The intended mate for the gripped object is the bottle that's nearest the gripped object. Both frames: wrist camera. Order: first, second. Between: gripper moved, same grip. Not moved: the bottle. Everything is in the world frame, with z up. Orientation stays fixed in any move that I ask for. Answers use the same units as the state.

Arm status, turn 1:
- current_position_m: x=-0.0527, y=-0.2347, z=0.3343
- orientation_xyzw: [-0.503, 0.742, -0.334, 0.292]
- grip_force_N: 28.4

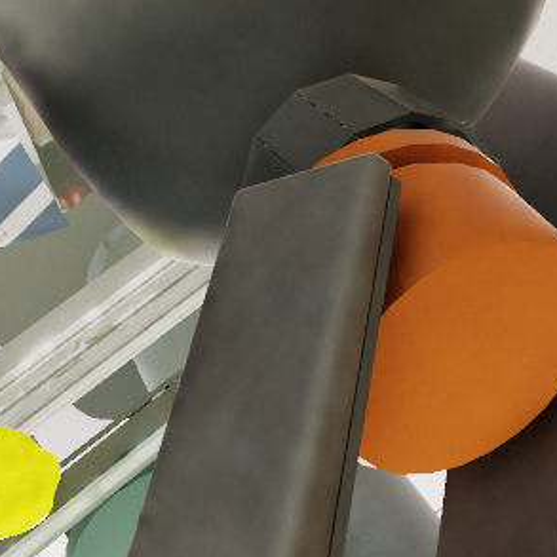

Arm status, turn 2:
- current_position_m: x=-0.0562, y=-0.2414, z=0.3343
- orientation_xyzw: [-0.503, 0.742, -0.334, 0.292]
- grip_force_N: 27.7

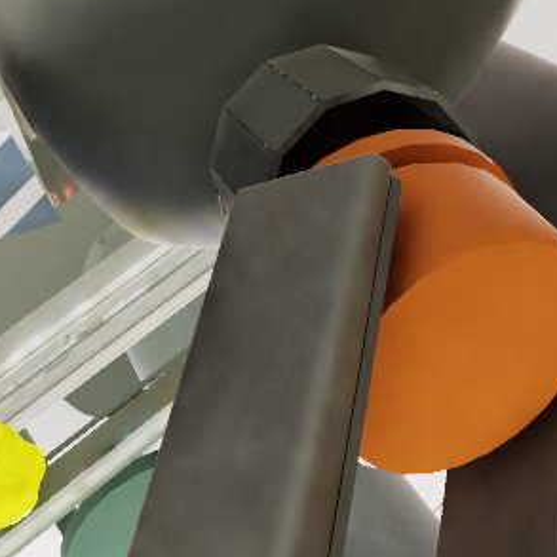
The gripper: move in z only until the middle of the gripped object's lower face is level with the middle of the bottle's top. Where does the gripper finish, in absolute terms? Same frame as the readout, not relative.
x=-0.0562, y=-0.2414, z=0.3291
